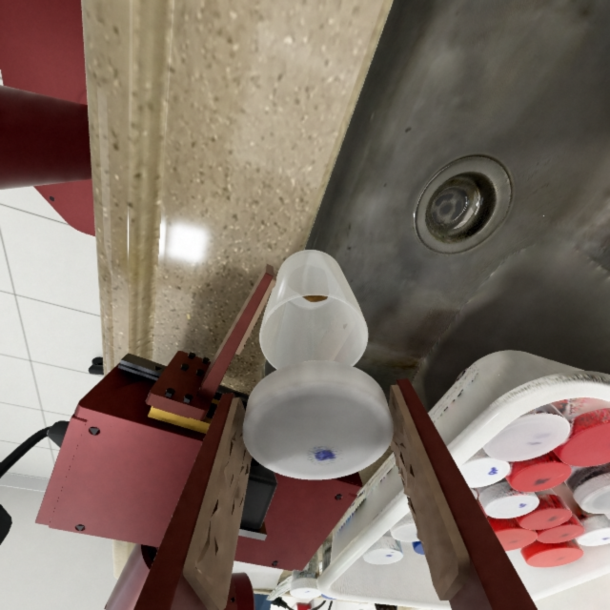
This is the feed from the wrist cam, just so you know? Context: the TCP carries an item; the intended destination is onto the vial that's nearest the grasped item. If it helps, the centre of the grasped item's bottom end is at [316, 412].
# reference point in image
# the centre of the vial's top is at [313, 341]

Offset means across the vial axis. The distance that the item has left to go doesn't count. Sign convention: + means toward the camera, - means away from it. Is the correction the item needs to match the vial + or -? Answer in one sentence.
The correction is +.
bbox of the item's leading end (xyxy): [246, 359, 386, 454]
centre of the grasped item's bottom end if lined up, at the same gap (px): [316, 386]
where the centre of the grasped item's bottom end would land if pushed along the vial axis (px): [314, 365]
